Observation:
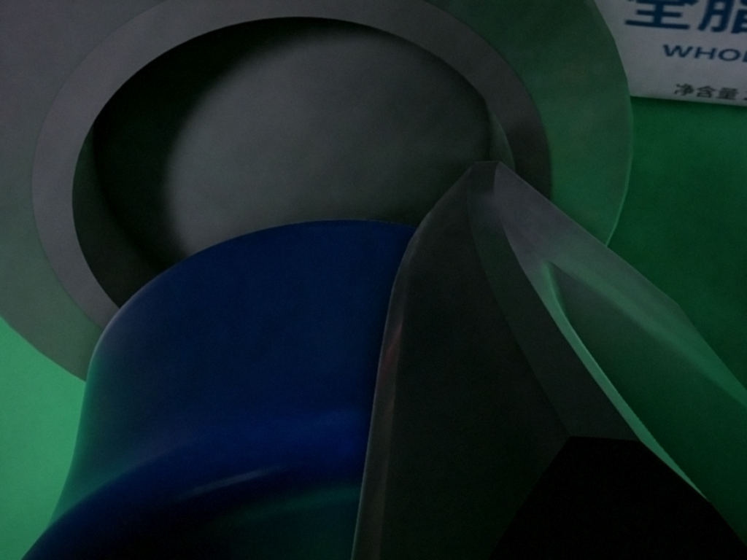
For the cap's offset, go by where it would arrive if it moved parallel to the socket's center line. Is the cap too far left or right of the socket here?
right
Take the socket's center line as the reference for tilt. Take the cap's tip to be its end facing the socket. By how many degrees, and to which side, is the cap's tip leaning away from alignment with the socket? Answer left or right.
2 degrees, left
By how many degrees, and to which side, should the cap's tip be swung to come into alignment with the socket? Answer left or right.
2 degrees, right
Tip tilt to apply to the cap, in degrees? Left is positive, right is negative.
-2°
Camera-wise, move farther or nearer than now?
Nearer
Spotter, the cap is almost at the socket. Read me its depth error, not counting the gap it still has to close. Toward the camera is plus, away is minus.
-8 mm
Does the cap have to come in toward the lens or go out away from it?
in
